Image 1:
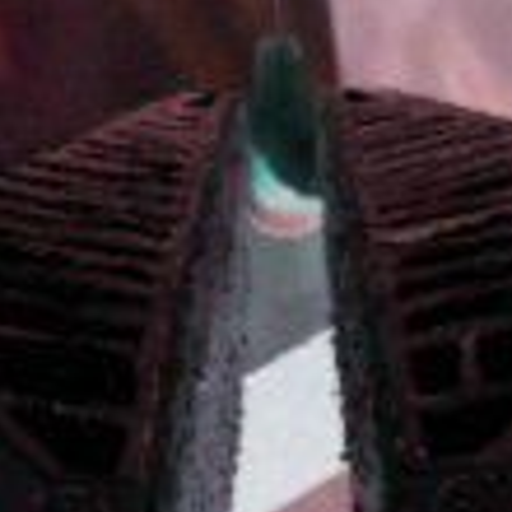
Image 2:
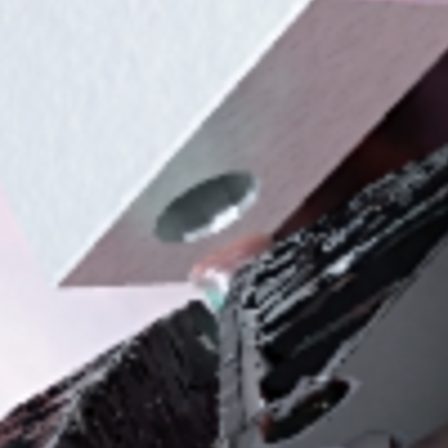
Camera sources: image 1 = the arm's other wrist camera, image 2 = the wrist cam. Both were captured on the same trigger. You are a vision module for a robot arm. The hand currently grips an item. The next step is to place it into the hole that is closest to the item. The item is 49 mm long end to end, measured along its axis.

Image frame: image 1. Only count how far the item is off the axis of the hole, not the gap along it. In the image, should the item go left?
Yes

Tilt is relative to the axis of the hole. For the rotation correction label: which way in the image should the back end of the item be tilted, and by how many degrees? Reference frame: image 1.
Left, 2°

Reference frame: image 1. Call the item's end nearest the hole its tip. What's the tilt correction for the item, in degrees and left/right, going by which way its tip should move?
2° right

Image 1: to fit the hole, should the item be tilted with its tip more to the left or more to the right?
right

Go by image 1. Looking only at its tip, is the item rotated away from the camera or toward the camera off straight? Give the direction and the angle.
Toward the camera, 12°

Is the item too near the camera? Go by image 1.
No

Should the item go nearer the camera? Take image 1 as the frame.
Yes
